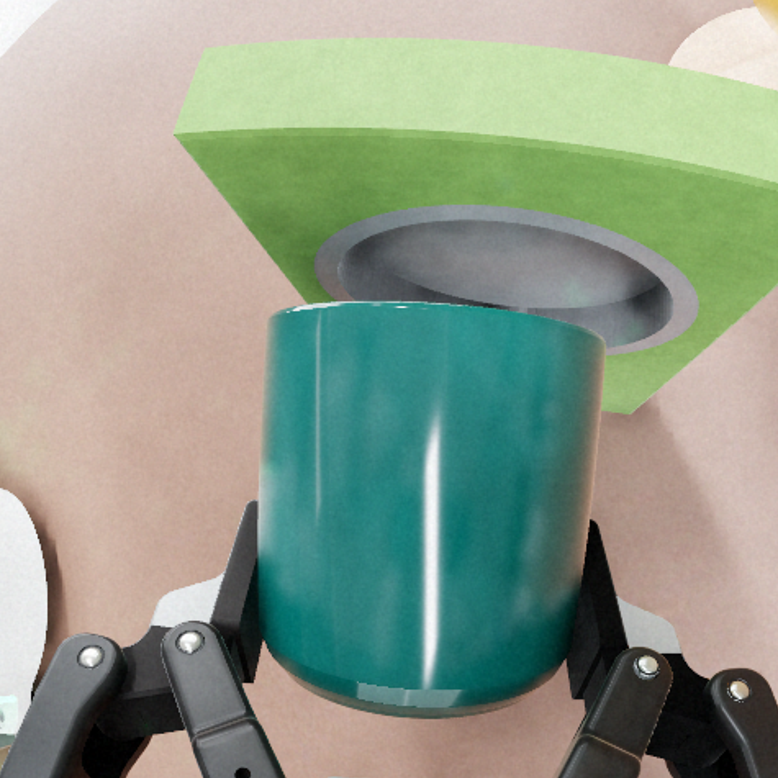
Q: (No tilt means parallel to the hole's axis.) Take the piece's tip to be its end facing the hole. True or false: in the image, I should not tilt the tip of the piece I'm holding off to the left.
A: True
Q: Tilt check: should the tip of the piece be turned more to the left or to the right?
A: right
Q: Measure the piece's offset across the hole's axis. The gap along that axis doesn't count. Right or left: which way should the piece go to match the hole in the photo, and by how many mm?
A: Right, 14.1 mm
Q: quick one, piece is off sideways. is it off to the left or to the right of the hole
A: to the left
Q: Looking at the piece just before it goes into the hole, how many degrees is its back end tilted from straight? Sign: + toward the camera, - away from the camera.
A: -10°
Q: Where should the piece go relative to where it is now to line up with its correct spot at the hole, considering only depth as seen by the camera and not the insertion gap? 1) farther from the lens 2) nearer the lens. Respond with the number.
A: 1
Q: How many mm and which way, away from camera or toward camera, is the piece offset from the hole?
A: 6.0 mm toward the camera.
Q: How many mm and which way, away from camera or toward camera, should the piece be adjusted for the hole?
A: 6.0 mm away from the camera.
